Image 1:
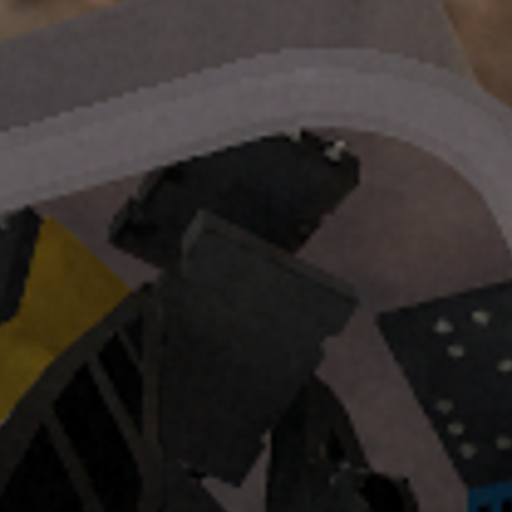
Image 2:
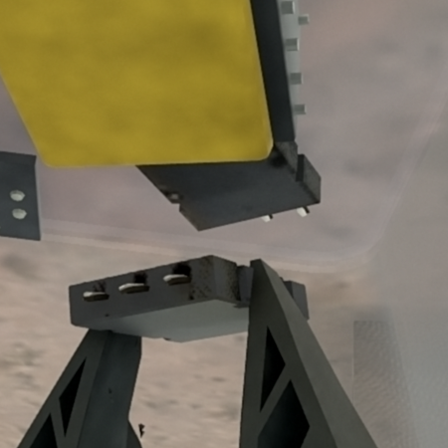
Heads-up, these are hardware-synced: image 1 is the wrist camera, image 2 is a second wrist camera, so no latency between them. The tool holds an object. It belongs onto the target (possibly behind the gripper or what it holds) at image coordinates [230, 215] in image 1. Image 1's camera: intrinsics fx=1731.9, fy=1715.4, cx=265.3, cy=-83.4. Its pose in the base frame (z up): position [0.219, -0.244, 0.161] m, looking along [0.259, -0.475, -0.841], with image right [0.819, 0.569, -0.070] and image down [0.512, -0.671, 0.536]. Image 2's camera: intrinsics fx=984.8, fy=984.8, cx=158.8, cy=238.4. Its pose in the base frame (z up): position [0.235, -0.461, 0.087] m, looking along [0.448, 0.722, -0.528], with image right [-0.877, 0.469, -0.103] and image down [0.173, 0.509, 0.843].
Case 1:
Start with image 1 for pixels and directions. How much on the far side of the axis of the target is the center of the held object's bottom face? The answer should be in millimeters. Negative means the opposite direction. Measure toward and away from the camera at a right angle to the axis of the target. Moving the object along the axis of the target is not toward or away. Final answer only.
1.6
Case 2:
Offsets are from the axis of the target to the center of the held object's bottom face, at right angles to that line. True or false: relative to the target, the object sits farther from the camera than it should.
True
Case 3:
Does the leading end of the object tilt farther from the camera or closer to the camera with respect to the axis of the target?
farther
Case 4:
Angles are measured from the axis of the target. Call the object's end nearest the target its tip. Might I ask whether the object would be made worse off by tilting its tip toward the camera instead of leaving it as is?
No
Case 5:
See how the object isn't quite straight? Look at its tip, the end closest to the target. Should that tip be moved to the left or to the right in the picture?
Right
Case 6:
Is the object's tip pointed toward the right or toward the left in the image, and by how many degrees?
Toward the left, 9°
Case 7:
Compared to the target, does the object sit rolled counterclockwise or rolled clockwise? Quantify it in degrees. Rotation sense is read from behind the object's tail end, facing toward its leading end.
0°
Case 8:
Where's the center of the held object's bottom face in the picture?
(217,339)
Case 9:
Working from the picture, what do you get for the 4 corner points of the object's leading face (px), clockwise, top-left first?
(200,206), (353,283), (233,465), (81,394)
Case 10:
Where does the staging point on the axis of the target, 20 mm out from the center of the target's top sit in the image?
(214,340)
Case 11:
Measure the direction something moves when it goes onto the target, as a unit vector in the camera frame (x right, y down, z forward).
[0.07, -0.54, 0.84]
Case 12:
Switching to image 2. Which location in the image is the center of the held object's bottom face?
(192,284)
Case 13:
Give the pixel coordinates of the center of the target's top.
(215,170)
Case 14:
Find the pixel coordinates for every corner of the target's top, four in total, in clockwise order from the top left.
(101,133), (236,92), (321,204), (197,233)
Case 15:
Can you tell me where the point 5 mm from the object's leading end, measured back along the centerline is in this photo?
(196,323)
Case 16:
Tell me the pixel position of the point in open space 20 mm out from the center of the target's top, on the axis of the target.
(203,300)
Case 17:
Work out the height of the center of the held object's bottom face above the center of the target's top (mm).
18.2 mm
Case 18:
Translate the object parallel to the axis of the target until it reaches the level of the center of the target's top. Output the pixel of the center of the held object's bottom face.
(203,166)
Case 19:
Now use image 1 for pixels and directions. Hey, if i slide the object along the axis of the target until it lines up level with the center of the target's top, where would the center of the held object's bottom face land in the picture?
(232,226)
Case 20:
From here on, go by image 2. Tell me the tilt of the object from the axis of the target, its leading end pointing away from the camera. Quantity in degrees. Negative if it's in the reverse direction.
-18
